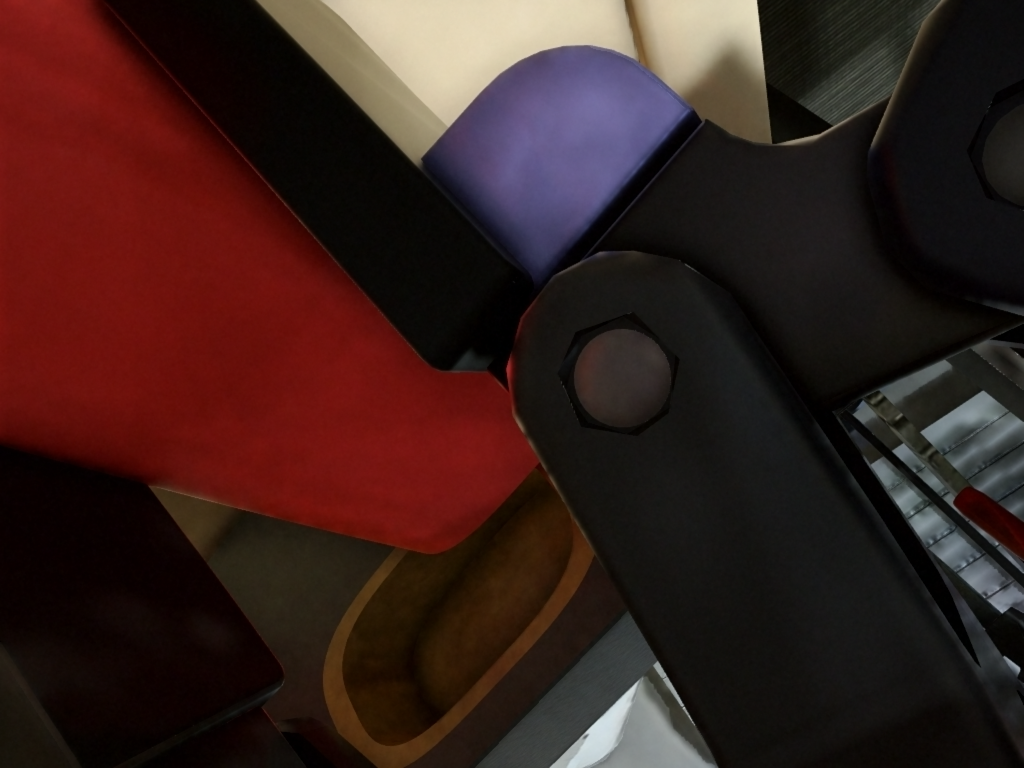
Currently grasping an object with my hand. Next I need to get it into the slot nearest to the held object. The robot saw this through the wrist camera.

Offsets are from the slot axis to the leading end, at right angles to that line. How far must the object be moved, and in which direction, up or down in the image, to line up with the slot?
25 mm down

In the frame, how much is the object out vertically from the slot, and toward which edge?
25 mm, toward the top edge

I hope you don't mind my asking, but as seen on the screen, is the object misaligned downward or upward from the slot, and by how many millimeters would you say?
Upward, 25 mm

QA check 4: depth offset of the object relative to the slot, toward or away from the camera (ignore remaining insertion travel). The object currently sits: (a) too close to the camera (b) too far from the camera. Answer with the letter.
a

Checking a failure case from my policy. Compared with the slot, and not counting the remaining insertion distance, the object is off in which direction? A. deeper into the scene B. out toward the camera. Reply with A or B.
B

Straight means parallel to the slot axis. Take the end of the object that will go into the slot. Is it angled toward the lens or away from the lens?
Toward the lens

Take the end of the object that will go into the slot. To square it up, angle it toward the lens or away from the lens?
Away from the lens

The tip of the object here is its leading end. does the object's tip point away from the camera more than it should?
no

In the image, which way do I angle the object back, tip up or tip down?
Tip up

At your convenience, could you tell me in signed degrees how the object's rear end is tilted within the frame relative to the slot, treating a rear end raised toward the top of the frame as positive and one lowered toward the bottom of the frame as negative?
+4°

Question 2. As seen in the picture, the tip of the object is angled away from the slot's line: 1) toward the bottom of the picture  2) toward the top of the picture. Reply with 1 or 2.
1
